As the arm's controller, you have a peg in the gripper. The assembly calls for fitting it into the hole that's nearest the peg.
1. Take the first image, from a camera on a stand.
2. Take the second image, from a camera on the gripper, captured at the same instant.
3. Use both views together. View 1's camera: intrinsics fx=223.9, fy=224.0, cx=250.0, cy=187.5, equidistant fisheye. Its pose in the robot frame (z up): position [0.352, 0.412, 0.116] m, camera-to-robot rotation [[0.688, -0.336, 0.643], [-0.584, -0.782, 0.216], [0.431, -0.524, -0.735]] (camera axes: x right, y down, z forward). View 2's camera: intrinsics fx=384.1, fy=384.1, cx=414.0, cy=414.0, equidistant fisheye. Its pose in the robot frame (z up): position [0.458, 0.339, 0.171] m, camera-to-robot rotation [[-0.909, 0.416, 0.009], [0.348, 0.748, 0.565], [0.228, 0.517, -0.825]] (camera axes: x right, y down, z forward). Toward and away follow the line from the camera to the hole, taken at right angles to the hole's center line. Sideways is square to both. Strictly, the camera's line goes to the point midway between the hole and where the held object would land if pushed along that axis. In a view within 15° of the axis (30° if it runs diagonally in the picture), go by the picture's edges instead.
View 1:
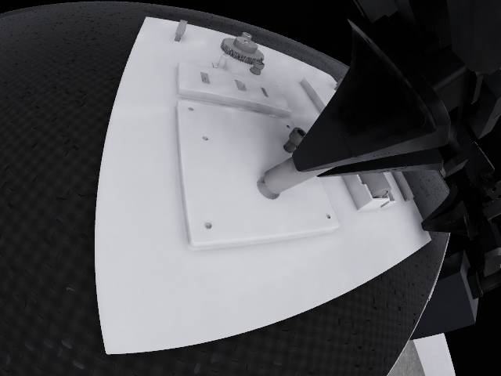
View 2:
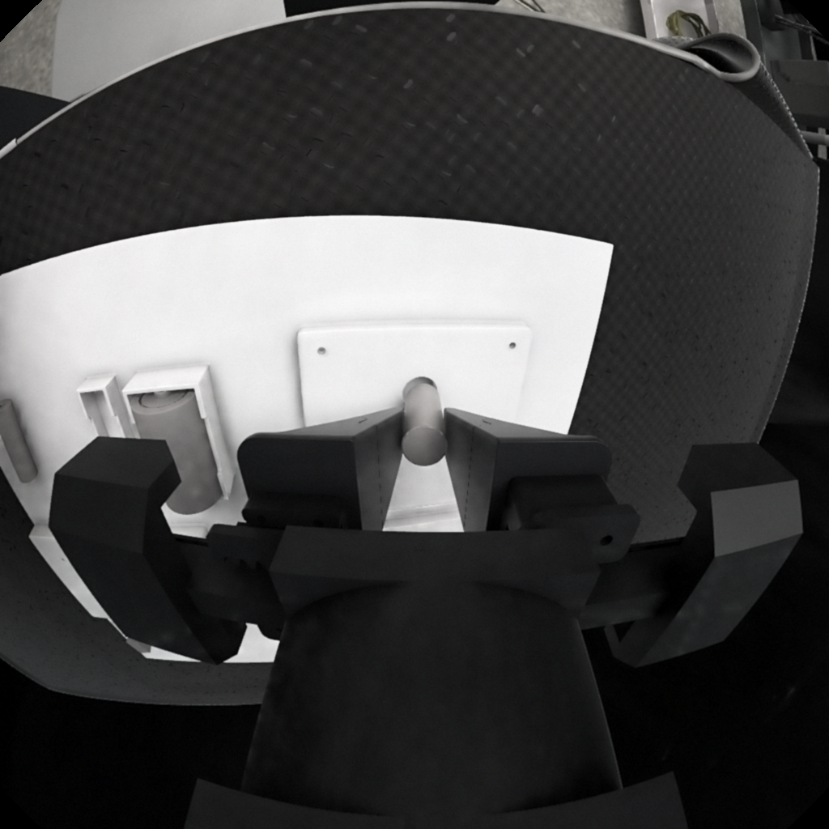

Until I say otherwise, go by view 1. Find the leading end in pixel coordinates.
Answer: (272, 182)
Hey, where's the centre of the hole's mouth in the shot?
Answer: (268, 187)
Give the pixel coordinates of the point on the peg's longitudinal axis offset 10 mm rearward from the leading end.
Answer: (284, 176)
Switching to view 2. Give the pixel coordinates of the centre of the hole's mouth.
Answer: (419, 393)
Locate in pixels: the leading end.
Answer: (423, 399)
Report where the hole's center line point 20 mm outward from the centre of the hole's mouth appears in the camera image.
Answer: (430, 414)
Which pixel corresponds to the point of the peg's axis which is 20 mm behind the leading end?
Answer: (423, 415)
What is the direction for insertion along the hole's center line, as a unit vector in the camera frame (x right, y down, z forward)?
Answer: [-0.23, -0.52, 0.82]
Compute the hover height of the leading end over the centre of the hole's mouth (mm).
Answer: 5.4
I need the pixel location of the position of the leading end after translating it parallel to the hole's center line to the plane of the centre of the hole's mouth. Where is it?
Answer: (420, 394)
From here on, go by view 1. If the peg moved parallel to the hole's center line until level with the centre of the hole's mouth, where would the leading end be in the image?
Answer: (268, 186)
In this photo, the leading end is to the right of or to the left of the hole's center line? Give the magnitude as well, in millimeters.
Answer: 0.6 mm left
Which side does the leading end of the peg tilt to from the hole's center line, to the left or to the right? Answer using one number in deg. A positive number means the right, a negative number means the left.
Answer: -16
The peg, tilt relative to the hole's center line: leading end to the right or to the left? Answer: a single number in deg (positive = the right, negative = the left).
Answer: -16
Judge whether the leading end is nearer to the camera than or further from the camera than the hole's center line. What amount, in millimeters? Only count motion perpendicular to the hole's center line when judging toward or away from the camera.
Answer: 0.2 mm further
